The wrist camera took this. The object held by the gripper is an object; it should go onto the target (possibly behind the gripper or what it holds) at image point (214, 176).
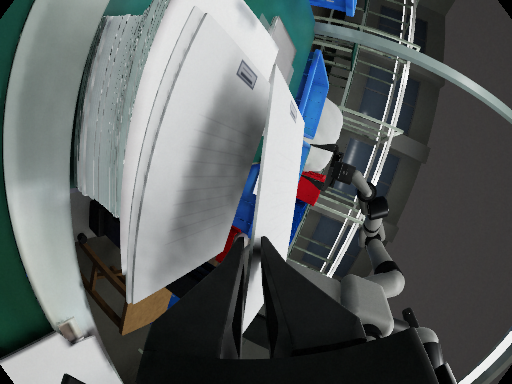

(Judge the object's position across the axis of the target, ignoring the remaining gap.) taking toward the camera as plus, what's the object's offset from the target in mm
-34.3 mm
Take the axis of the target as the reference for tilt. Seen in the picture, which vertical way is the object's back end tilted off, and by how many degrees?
Up, 13.3°
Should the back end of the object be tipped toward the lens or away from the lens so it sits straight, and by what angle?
Away from the lens, 2.7°
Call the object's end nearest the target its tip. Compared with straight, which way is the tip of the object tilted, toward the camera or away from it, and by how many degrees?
Away from the camera, 2.7°
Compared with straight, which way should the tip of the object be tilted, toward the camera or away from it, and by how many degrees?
Toward the camera, 2.7°
